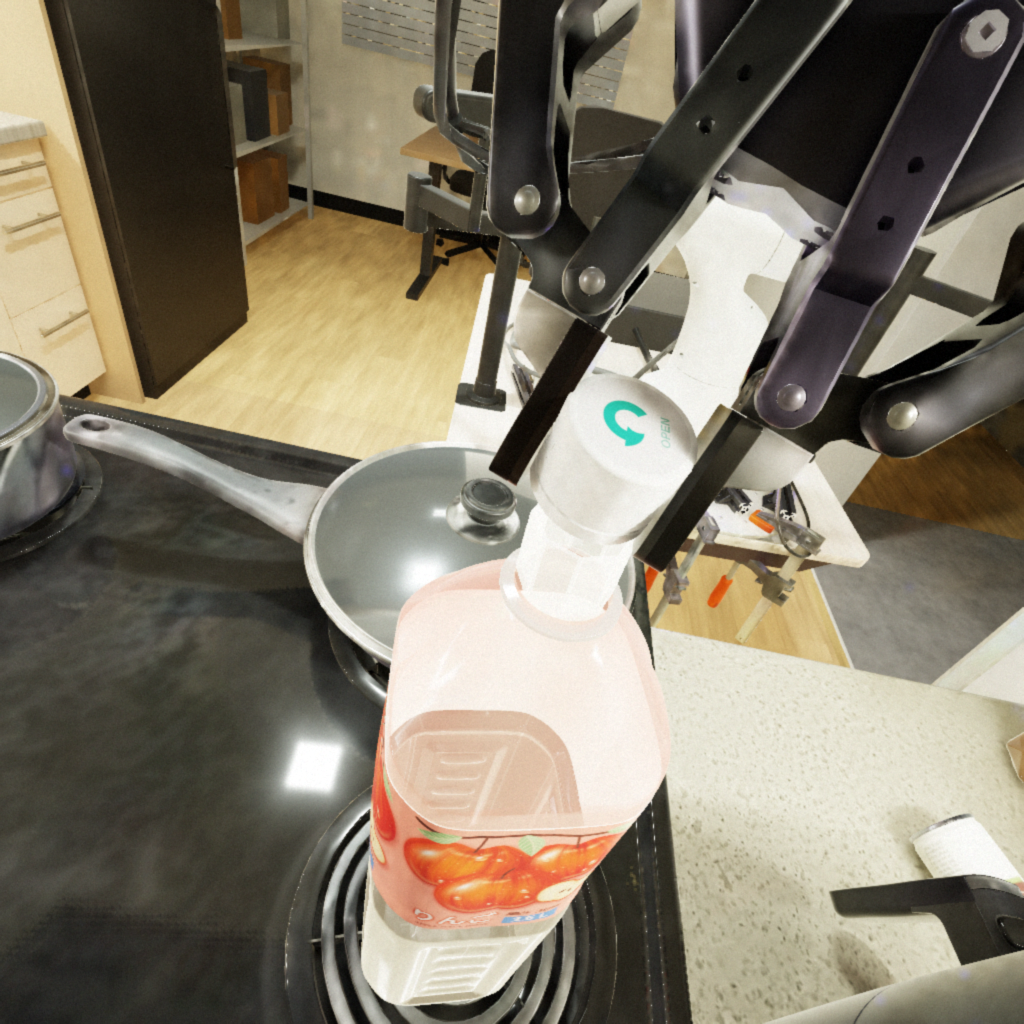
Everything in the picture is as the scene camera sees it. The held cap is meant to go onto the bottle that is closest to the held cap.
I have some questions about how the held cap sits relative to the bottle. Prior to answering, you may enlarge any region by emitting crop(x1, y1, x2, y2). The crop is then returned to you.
crop(410, 370, 690, 650)
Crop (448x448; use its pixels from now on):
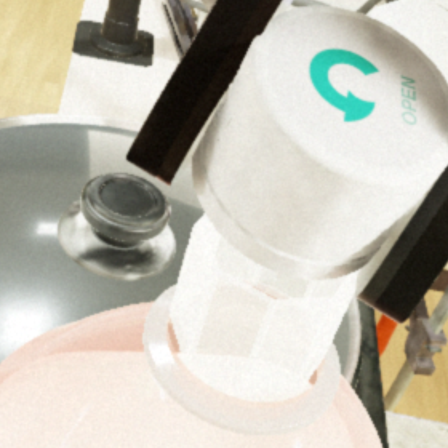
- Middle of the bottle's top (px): (278, 244)
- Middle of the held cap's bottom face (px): (290, 188)
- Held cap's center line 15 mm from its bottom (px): (333, 124)
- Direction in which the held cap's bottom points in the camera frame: [-0.28, 0.54, 0.79]
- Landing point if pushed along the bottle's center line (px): (278, 220)
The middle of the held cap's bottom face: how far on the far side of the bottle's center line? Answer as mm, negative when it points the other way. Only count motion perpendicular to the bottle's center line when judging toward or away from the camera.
5.4
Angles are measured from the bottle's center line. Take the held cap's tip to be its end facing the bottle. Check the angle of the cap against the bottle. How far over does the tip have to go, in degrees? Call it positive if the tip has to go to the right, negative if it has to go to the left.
+10°
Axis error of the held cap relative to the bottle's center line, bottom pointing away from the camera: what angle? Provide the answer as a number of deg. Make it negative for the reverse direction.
12
